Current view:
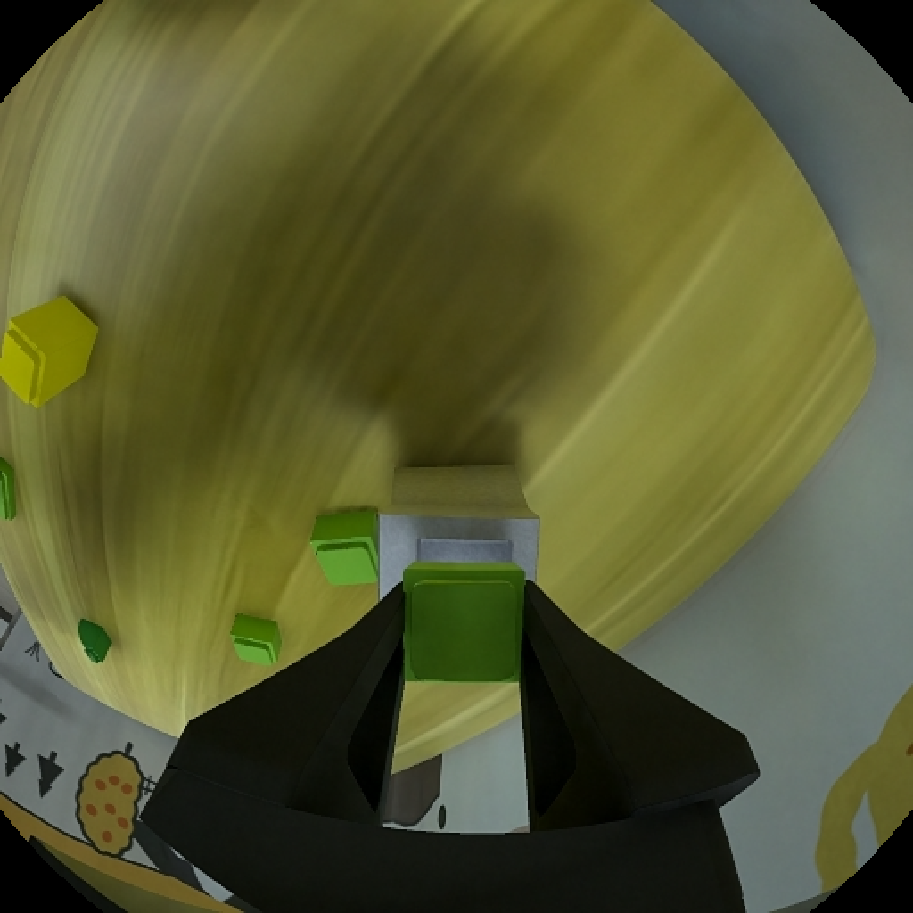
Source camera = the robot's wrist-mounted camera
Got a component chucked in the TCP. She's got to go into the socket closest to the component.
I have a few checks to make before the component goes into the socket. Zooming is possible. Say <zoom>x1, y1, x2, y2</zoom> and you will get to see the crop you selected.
<zoom>340, 500, 560, 720</zoom>
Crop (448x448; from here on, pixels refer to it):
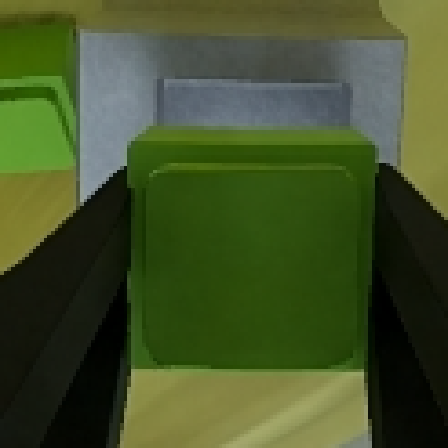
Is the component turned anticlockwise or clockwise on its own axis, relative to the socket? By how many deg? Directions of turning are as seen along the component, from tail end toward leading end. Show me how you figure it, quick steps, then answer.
Across its leading end, its midline runs from (145, 227) to (356, 229)
Matched to the socket, that would run from (145, 225) to (356, 231)
So it's rolled about 1° anticlockwise
Answer: anticlockwise, 1 deg
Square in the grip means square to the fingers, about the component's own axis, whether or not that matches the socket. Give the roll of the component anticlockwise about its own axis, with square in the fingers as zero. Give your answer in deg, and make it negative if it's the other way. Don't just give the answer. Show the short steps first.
Across its leading end, its midline runs from (145, 227) to (356, 229)
Square in the fingers, that would run from (145, 225) to (356, 232)
So it's rolled about 1° anticlockwise
Answer: +1
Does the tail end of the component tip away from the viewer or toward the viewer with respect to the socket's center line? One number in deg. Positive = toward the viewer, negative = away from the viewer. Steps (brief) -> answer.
If it were straight, the component would be seen about 23° from end-on
It's seen about 13° from end-on
Its tail end leans 23 - 13 = 10° toward the viewer, so its leading end points away from the viewer
Answer: +10
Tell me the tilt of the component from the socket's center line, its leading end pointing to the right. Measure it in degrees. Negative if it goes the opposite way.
0
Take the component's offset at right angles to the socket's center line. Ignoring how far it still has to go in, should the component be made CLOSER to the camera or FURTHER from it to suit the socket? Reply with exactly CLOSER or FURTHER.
CLOSER
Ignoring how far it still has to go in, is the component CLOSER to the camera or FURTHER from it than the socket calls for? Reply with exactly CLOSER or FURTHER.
FURTHER
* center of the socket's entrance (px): (250, 174)
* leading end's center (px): (251, 230)
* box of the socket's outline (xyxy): [154, 78, 352, 261]
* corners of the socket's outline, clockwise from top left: (155, 78), (352, 83), (341, 261), (154, 256)
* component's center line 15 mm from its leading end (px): (251, 255)
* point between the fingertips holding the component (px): (253, 200)
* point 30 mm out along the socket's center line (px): (251, 242)
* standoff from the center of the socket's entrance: 21.1 mm
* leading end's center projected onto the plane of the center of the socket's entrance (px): (250, 184)
